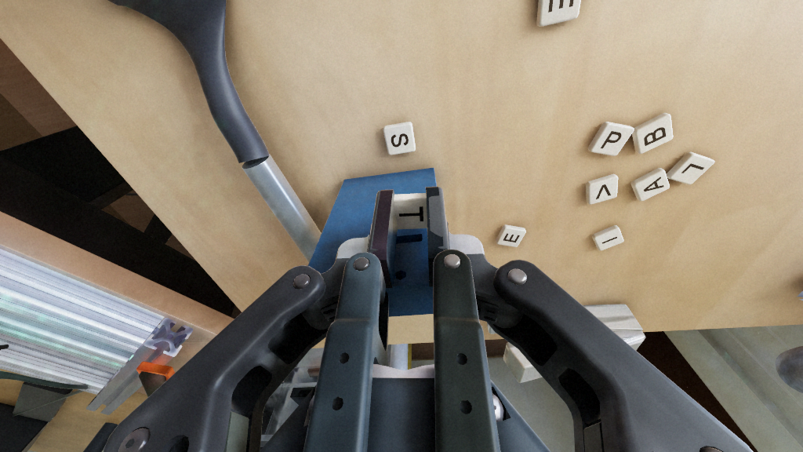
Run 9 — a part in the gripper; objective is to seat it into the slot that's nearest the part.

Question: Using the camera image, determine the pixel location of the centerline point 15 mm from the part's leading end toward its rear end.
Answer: [410, 202]

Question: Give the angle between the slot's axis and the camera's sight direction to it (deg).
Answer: 50°

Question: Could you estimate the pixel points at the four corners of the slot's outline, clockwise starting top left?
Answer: [382, 237], [422, 233], [422, 241], [381, 245]

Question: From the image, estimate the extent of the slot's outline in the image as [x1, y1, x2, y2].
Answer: [381, 233, 422, 245]

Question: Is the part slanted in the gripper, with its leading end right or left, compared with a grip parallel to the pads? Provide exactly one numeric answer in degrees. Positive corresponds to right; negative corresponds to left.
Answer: 0

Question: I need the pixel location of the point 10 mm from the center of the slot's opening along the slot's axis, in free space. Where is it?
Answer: [398, 223]

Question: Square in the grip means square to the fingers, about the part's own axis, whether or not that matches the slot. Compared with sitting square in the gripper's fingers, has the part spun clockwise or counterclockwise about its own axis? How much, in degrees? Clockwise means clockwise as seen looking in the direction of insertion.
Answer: 0°

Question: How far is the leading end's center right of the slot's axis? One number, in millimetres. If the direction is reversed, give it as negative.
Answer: 6.3

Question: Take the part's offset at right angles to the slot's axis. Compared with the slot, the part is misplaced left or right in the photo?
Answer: Right

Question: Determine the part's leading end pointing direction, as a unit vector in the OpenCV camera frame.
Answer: [0.08, 0.73, 0.68]

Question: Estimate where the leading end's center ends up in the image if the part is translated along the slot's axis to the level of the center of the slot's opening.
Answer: [413, 233]

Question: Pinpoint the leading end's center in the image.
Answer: [412, 226]

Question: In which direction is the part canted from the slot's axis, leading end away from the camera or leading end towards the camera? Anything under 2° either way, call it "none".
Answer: away

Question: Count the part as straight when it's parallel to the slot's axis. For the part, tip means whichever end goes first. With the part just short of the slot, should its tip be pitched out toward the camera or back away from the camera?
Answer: Out toward the camera

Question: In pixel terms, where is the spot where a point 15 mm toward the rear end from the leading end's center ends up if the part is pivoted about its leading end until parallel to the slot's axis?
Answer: [407, 201]

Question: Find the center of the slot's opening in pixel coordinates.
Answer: [401, 239]

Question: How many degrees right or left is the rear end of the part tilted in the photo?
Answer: 4° right.

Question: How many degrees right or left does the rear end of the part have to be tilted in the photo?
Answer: 4° left.

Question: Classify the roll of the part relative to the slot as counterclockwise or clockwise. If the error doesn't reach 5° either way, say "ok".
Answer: ok

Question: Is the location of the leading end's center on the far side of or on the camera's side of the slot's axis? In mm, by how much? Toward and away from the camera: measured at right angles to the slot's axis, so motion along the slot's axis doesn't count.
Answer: far side, 2.8 mm

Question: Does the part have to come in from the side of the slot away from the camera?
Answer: Yes
